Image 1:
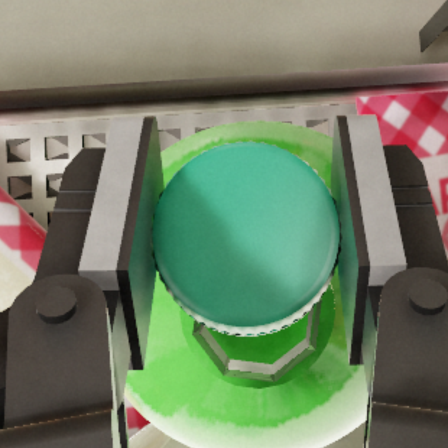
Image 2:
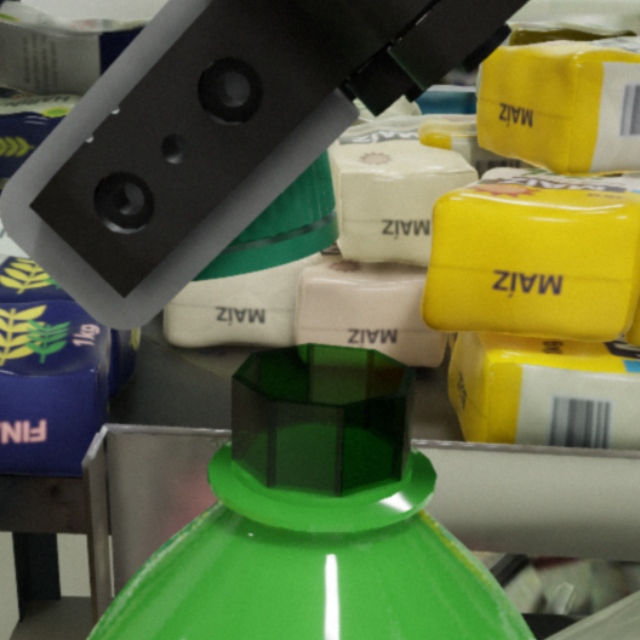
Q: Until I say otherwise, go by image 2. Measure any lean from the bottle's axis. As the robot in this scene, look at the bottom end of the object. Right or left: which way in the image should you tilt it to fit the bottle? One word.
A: left
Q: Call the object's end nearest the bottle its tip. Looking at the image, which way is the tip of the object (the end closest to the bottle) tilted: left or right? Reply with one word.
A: right
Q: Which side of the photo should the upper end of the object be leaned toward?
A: The right.
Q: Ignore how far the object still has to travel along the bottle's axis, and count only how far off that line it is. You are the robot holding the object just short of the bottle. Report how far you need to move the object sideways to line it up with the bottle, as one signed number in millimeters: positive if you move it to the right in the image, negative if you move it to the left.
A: +14.3 mm
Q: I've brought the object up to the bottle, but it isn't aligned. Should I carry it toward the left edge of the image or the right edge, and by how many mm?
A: The right edge, 14.3 mm
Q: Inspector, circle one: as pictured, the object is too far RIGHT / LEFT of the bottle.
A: Left
